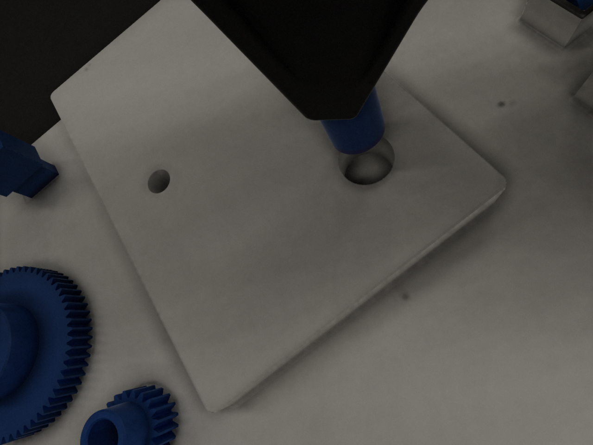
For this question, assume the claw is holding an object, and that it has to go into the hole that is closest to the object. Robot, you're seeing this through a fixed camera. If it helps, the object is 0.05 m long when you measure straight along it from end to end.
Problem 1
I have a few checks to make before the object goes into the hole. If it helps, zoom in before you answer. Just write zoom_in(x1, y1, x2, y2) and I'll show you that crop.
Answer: zoom_in(290, 60, 430, 200)
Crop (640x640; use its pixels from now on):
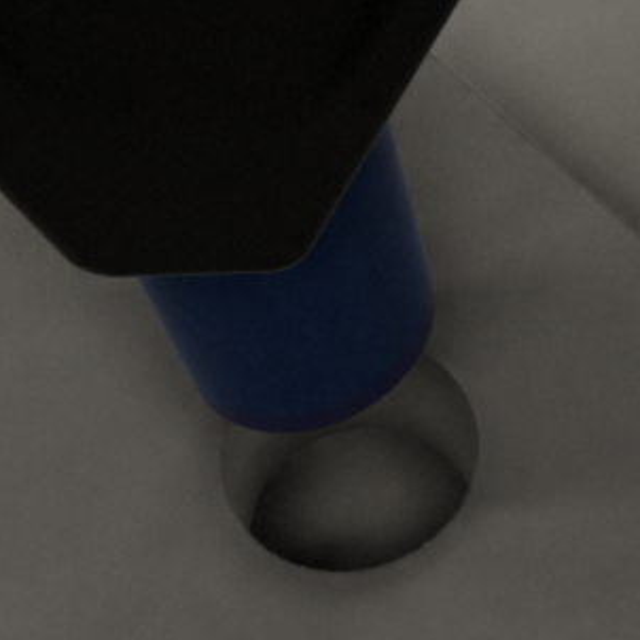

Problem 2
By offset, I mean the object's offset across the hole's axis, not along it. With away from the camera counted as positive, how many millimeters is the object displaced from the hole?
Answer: 5.0 mm

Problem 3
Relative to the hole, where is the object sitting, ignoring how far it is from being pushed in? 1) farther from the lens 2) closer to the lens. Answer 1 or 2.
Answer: 1

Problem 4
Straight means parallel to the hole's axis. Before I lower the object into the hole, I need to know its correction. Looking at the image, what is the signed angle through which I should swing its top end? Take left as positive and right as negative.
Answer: -7°

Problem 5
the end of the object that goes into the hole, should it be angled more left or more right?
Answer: left

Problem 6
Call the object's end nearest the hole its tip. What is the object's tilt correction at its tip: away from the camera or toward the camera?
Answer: The tip needs 7° away from the camera.
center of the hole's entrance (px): [346, 451]
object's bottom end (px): [308, 326]
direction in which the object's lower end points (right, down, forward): [0.39, 0.36, 0.85]
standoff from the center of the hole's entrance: 8.4 mm
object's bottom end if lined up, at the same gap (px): [335, 392]
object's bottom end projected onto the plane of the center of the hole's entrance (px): [321, 389]
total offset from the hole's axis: 5.0 mm
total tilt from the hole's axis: 10°
